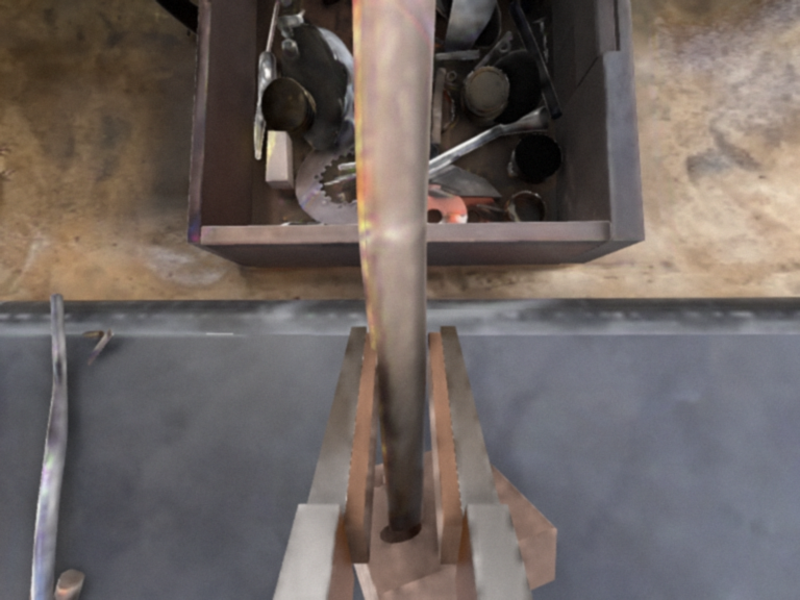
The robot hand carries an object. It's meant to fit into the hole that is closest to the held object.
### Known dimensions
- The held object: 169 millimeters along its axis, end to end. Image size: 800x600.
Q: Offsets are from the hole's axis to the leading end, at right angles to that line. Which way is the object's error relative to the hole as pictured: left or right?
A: Right

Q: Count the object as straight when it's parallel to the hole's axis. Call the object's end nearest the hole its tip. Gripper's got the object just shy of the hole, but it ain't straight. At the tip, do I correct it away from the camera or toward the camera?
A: Toward

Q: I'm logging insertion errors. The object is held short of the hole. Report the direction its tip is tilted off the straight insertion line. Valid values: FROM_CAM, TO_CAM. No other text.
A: FROM_CAM
